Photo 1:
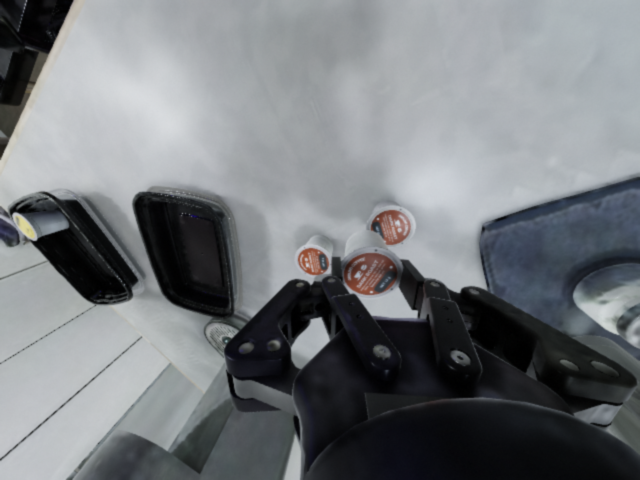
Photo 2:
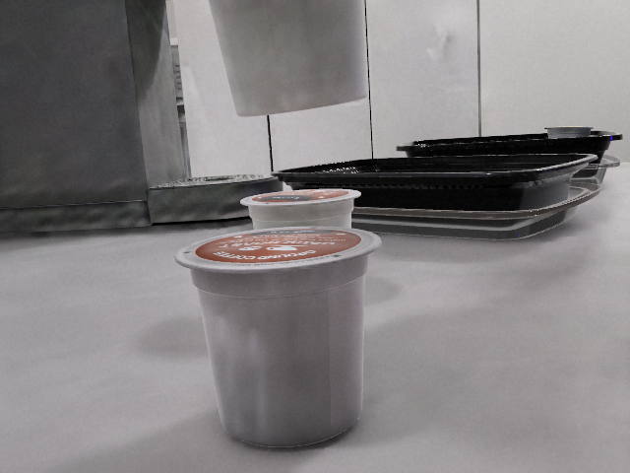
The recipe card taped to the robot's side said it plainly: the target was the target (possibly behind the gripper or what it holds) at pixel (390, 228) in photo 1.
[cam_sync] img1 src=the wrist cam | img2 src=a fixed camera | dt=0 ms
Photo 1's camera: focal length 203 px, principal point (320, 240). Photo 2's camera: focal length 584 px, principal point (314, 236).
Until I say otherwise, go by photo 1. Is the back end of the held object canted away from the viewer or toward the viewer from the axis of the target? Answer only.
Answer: Away
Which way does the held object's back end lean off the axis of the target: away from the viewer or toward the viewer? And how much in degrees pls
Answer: 2° away
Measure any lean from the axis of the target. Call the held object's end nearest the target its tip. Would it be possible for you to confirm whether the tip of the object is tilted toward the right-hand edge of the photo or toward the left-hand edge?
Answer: It is tilted toward the left-hand edge.
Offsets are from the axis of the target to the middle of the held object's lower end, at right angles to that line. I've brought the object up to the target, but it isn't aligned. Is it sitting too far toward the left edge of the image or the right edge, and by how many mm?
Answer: The left edge, 26 mm
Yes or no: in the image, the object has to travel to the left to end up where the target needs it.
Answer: No
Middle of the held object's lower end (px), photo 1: (364, 246)
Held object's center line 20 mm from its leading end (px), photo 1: (366, 257)
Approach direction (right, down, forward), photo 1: [0.22, -0.44, 0.87]
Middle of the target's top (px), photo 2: (278, 240)
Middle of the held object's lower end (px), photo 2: (302, 107)
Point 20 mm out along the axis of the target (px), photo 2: (272, 158)
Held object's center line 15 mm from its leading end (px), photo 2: (294, 51)
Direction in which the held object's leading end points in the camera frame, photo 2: [0.14, 0.95, 0.26]
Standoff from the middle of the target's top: 3.3 cm
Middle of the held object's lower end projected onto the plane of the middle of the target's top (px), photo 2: (310, 221)
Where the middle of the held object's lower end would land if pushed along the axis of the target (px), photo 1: (365, 233)
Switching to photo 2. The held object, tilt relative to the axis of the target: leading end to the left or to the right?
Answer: Right
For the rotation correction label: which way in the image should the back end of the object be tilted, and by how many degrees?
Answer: Right, 5°
